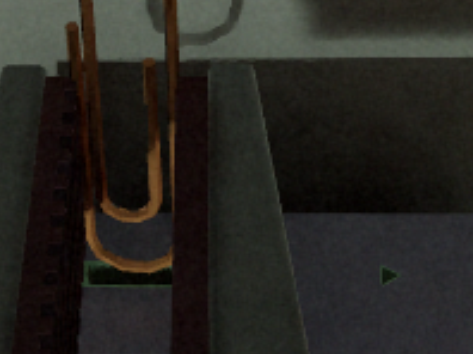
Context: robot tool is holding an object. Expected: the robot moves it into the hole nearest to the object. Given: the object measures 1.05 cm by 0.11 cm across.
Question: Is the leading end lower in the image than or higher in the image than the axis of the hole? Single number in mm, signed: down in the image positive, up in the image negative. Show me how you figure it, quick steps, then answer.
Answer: Leading end at (136, 269), hole at (142, 274)
Gap along the axis ≈ 5.2 mm
Pushed straight in, it lands at (138, 282)
Its miss has a component of 8.0 px down in the image
Scale that way ≈ 9.25 px/mm
Offset = 8.0 / 9.25 = 0.9 mm
Answer: +0.9

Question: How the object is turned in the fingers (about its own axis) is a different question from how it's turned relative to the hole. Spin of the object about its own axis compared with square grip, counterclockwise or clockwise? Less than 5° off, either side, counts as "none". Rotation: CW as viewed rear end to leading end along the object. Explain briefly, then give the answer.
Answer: Across its leading end, its midline runs from (102, 266) to (171, 272)
Square in the fingers, that would run from (101, 269) to (171, 269)
So it's rolled about 7° clockwise
Answer: clockwise

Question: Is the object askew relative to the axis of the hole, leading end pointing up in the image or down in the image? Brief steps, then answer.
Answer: Leading end at (136, 269)
30 mm back along its center line: (123, 64)
If it were straight, that would be at (124, 182)
The difference has a component of 127.3 px up in the image
At about 10.37 px/mm, that's 127.3 / 10.37 = 12.3 mm
Its rear end leans asin(12.3 / 30) = 24° that way, so its leading end points down in the image
Answer: down

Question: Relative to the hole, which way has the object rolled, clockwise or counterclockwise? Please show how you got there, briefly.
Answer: Across its leading end, its midline runs from (102, 266) to (171, 272)
Matched to the hole, that would run from (101, 269) to (171, 269)
So it's rolled about 6° clockwise
Answer: clockwise

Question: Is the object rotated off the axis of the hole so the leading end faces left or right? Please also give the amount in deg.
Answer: 0°
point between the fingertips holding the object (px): (129, 170)
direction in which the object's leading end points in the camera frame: [0.07, 0.71, 0.70]
